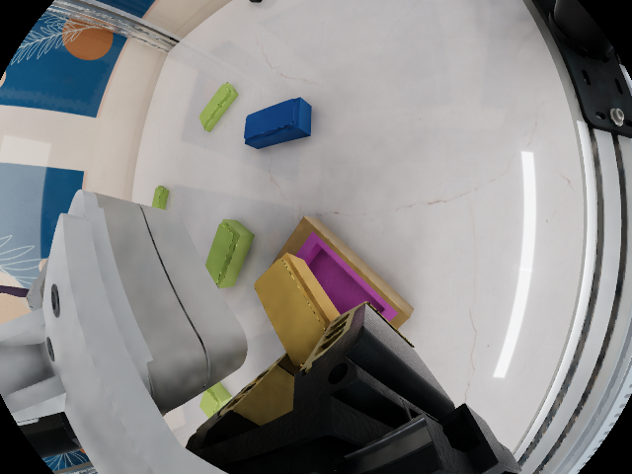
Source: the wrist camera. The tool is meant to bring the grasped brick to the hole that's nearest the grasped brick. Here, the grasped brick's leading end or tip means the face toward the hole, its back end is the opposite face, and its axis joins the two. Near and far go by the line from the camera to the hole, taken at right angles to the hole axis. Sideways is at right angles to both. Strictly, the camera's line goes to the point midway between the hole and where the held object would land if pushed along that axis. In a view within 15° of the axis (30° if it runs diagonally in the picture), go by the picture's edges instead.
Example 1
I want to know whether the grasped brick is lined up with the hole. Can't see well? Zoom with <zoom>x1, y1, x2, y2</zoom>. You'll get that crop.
<zoom>220, 200, 420, 400</zoom>
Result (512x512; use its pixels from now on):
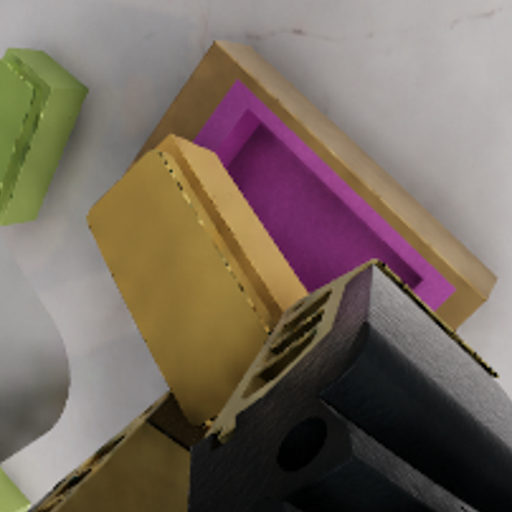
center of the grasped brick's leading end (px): (230, 289)
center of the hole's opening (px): (293, 235)
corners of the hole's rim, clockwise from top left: (248, 107), (423, 279), (338, 362), (183, 195)
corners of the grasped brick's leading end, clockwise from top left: (133, 228), (214, 152), (354, 360), (249, 434)
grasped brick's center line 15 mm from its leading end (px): (195, 285)
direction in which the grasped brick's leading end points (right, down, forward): [0.50, 0.32, 0.81]
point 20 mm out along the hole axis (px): (257, 251)
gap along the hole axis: 26 mm
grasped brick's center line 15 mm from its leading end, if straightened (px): (195, 305)
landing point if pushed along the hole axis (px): (280, 265)
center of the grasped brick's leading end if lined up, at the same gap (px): (245, 256)
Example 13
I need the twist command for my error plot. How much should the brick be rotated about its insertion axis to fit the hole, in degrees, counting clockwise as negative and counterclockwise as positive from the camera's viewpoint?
5°
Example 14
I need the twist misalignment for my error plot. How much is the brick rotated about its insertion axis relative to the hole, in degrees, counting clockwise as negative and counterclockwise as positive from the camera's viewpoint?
-5°
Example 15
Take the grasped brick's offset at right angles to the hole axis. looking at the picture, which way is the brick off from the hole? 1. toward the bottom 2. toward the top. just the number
1
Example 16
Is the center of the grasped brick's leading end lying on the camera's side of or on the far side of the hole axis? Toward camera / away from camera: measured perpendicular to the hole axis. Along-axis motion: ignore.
far side
